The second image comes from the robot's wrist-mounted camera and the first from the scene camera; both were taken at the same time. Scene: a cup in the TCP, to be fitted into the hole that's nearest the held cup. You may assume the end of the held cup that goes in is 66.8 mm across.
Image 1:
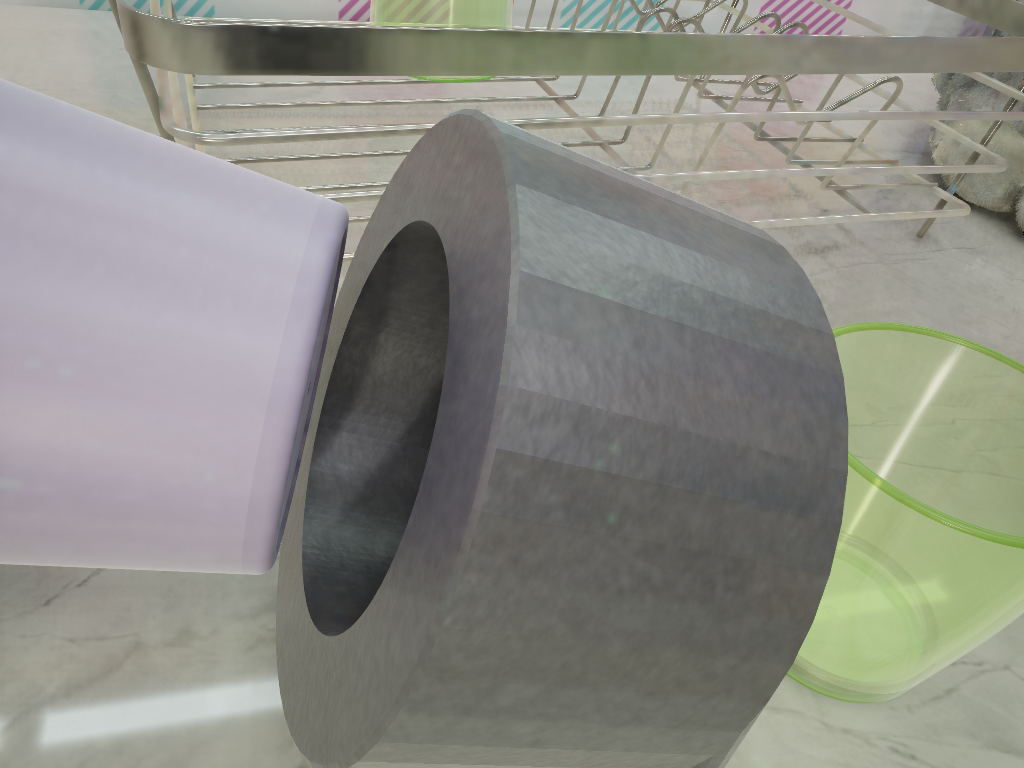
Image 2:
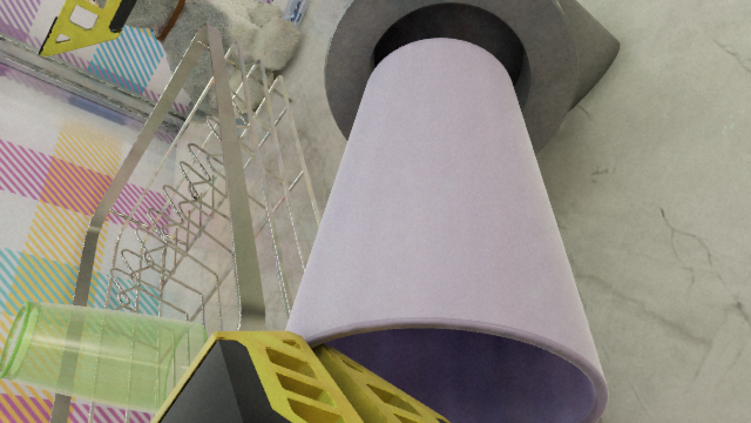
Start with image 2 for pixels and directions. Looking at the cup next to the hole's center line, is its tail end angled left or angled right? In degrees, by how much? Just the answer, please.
1.1° right

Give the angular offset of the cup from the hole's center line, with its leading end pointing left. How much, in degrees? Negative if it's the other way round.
1.1

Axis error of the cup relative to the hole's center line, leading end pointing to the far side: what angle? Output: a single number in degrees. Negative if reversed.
-12.6

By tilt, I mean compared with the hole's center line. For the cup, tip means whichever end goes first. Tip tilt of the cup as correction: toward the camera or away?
As correction, the tip should be tilted 12.6° away from the camera.

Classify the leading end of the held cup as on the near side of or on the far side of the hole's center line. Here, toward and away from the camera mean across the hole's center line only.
far side

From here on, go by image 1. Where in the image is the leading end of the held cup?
[312, 388]

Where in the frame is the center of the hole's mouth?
[363, 420]

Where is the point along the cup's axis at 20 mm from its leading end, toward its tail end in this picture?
[186, 363]

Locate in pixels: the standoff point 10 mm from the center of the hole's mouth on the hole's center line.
[304, 407]

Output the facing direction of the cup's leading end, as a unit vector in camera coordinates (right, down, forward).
[0.96, 0.20, 0.21]

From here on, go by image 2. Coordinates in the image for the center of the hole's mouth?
[446, 85]

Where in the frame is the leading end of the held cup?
[438, 101]

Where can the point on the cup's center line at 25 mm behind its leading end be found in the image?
[437, 142]

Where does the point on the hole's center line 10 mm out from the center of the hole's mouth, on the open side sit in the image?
[446, 96]

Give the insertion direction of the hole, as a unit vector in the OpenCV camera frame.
[0.11, -0.59, 0.80]

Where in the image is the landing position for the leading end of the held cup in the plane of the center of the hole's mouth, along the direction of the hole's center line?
[438, 92]

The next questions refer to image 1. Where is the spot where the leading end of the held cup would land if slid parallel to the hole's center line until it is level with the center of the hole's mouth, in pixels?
[363, 400]
